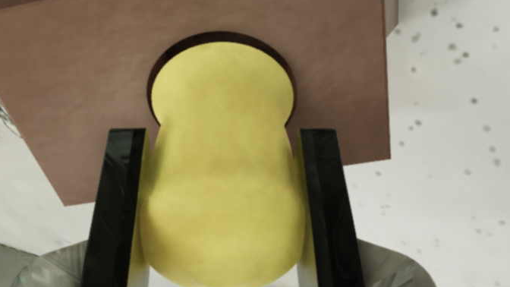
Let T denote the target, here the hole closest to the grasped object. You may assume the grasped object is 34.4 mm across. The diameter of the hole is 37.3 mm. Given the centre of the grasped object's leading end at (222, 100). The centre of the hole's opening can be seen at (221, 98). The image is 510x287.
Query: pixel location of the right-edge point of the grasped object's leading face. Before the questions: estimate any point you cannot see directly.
(292, 103)
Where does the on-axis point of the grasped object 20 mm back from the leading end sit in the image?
(222, 159)
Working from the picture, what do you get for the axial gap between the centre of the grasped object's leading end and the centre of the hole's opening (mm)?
2.0
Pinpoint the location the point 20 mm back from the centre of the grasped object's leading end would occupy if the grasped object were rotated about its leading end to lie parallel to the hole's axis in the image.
(219, 155)
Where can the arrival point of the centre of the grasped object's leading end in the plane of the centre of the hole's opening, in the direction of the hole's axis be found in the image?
(222, 96)
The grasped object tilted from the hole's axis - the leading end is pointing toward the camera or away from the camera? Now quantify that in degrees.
3 degrees toward
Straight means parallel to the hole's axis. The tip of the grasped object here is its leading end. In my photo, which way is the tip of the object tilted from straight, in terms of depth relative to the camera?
Toward the camera
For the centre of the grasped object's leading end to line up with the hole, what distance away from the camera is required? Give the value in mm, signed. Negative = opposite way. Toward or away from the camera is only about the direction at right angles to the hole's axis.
+0.7
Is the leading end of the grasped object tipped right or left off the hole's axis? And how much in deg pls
2 degrees left
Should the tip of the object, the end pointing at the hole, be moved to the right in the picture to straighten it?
Yes
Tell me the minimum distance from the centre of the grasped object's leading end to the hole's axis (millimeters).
0.7
